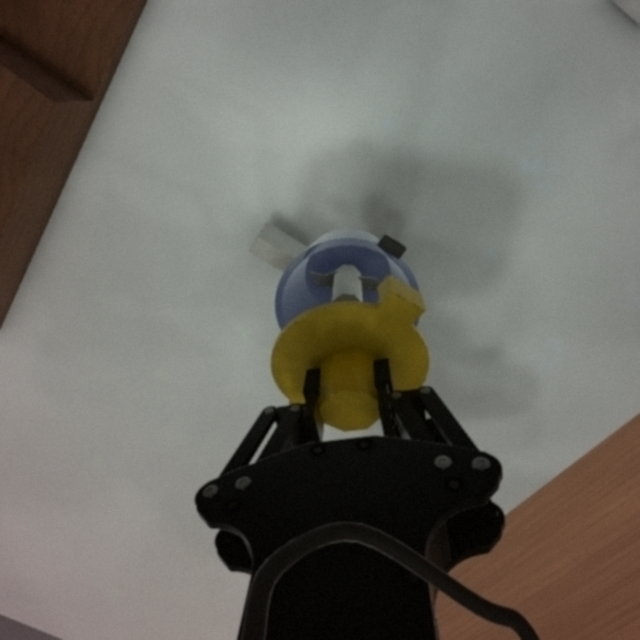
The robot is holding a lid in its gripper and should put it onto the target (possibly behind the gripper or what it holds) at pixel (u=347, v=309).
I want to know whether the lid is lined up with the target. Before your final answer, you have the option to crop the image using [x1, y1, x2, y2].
[240, 230, 570, 560]
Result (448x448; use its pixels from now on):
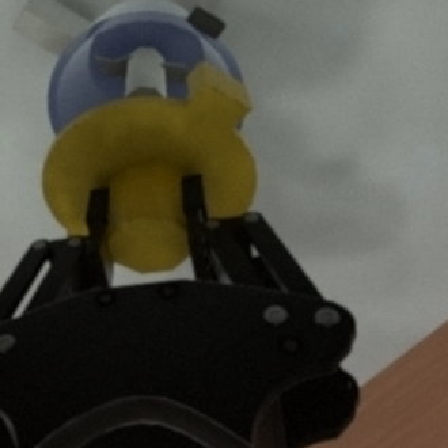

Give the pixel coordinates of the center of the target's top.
[146, 108]

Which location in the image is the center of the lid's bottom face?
[147, 163]

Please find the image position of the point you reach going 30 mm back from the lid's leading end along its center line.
[149, 231]

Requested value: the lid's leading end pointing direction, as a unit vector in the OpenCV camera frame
[0.03, -0.62, 0.78]

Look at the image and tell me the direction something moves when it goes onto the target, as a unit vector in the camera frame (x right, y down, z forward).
[0.06, -0.44, 0.89]

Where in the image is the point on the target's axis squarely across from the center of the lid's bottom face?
[145, 122]

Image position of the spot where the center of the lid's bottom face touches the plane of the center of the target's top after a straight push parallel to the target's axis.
[147, 148]

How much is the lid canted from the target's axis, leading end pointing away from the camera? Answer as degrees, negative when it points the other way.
-12.3

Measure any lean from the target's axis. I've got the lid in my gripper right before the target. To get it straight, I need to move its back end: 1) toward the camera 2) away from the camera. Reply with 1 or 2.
1

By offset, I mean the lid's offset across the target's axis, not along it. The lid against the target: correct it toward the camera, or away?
toward the camera

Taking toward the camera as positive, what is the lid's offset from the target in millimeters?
-15.6 mm

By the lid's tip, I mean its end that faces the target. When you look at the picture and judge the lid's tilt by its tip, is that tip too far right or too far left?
The tip is too far left.

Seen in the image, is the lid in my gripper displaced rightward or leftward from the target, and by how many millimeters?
Rightward, 0.7 mm

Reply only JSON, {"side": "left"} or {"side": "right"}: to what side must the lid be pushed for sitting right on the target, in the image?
{"side": "left"}
